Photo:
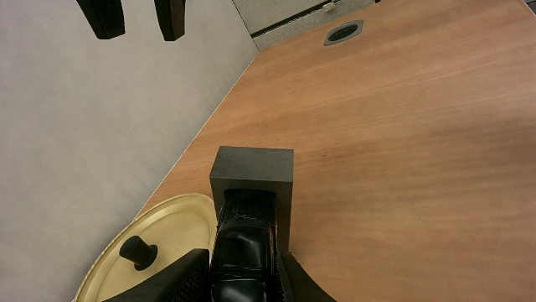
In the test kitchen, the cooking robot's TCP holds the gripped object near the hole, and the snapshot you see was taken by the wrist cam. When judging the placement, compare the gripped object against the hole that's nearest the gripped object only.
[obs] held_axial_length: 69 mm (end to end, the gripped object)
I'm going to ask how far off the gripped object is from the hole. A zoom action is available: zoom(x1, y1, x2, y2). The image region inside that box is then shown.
zoom(170, 142, 330, 302)
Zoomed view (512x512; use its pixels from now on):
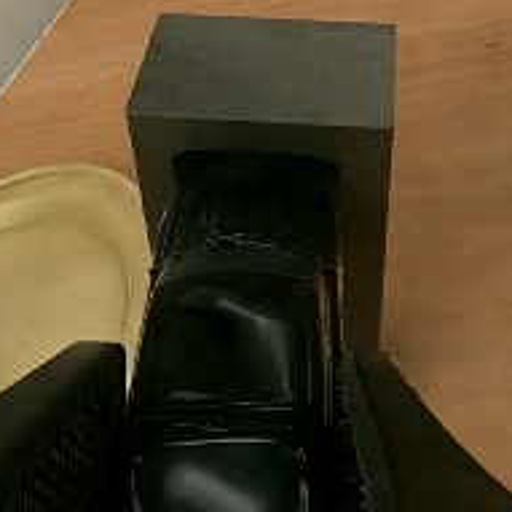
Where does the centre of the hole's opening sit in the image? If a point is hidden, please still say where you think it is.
(256, 178)
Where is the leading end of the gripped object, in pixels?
(253, 189)
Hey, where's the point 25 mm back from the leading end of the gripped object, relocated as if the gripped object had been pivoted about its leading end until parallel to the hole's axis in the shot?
(230, 318)
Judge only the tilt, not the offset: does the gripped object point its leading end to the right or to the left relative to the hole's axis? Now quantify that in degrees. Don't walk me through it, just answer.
4.2 degrees left
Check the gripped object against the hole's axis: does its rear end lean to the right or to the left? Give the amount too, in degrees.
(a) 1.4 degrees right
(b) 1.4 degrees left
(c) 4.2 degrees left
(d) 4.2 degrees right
d
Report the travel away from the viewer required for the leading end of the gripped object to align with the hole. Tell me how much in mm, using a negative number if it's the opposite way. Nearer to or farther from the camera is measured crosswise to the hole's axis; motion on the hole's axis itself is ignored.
0
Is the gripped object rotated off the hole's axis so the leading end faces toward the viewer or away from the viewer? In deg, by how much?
5.2 degrees away
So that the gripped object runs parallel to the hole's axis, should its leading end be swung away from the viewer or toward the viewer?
toward
